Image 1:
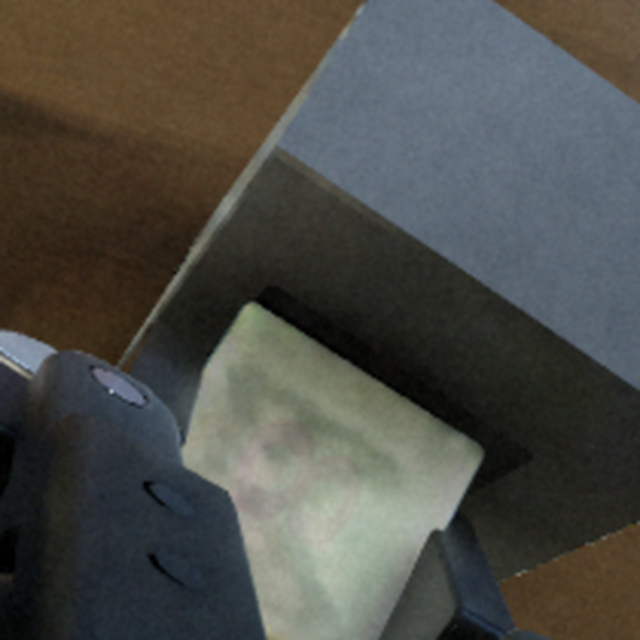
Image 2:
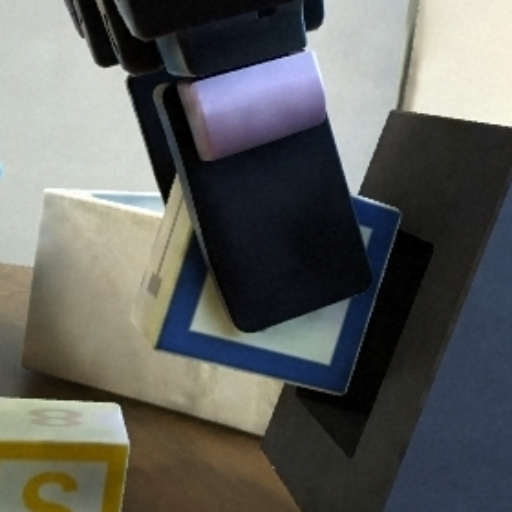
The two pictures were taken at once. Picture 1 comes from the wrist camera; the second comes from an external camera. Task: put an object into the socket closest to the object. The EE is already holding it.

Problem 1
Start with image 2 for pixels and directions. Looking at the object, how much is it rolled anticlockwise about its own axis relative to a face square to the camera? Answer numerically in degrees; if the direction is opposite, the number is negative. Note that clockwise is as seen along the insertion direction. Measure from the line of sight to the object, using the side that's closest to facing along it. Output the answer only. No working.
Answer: -2

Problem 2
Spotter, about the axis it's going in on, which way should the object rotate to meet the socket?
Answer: Clockwise

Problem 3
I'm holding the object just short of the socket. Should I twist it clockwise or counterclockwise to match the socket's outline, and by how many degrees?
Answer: Clockwise, 5 degrees.

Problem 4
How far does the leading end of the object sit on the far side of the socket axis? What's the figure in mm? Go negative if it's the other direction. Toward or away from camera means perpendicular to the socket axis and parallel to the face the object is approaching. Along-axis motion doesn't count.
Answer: 2.0

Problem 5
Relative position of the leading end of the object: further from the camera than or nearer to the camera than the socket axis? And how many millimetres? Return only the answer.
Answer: 2.0 mm further

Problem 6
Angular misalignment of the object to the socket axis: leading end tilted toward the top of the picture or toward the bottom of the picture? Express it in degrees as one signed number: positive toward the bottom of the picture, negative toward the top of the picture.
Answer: -2

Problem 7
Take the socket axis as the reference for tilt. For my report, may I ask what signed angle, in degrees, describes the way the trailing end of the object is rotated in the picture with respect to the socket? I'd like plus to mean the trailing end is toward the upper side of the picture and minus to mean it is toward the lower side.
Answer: -2°

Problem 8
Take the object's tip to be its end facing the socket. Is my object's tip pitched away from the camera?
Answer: No.

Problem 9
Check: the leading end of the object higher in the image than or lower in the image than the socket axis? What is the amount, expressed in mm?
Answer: 4.8 mm higher

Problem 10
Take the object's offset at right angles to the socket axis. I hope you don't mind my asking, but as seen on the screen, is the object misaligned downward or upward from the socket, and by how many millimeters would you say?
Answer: Upward, 4.8 mm
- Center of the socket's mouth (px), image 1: (343, 421)
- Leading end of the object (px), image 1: (329, 418)
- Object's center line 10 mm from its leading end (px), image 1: (288, 488)
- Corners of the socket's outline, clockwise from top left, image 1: (270, 281), (538, 457), (401, 532), (177, 388)
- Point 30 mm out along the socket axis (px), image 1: (227, 636)
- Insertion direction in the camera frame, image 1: [0.45, -0.72, 0.52]
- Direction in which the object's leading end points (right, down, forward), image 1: [0.49, -0.72, 0.49]
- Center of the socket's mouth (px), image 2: (358, 326)
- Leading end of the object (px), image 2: (347, 292)
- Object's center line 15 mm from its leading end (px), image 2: (261, 267)
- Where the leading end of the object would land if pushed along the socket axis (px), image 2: (363, 298)
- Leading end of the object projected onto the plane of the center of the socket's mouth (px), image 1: (340, 397)
